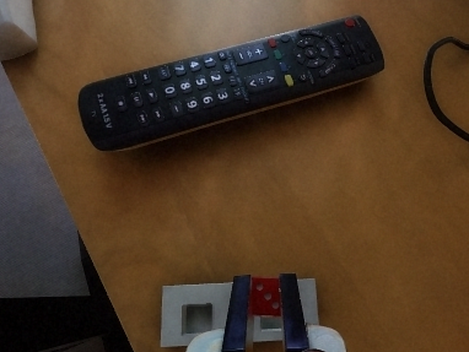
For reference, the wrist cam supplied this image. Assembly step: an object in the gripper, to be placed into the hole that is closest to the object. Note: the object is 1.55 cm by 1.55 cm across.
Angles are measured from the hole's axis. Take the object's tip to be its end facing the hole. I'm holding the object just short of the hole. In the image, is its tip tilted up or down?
Down
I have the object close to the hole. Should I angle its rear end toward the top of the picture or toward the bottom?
Bottom
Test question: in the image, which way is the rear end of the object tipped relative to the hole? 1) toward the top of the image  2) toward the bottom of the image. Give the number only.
1
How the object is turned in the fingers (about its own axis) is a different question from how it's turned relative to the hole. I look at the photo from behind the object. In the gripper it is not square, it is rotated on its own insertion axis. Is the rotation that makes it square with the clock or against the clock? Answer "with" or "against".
against
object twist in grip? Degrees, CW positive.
+5.5°
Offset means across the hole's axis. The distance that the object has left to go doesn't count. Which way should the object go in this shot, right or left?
It should go right.
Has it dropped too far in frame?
No
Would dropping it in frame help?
Yes
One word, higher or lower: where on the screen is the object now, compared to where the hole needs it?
higher
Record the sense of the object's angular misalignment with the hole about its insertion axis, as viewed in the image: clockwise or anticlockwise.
clockwise
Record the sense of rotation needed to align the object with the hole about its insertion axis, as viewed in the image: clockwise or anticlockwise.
anticlockwise
